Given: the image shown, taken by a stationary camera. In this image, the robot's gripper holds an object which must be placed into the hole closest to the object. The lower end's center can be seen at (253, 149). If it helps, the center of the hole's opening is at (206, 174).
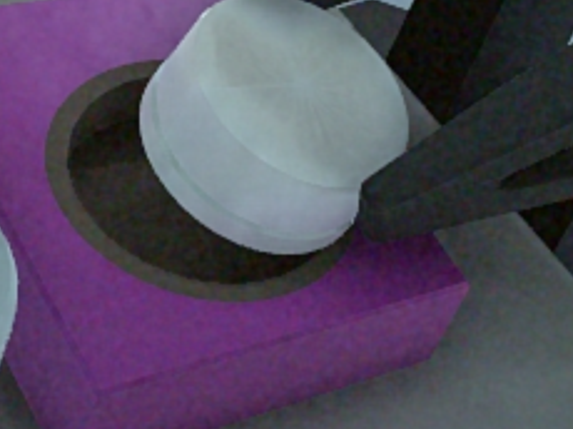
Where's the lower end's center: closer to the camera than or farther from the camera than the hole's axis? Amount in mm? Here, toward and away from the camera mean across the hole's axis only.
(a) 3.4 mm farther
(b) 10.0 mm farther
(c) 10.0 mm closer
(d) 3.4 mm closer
a
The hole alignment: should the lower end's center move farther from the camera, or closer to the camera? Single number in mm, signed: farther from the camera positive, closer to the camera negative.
-3.4
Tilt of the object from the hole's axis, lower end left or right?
Left
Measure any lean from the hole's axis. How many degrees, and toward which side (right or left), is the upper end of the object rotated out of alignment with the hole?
12° to the right
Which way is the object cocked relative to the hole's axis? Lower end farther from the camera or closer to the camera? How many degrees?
0°
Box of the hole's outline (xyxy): [67, 74, 337, 283]
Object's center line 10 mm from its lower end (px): (296, 96)
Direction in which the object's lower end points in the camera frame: [-0.55, 0.62, 0.56]
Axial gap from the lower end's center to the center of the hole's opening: 2.9 mm
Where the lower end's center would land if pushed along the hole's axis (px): (246, 166)
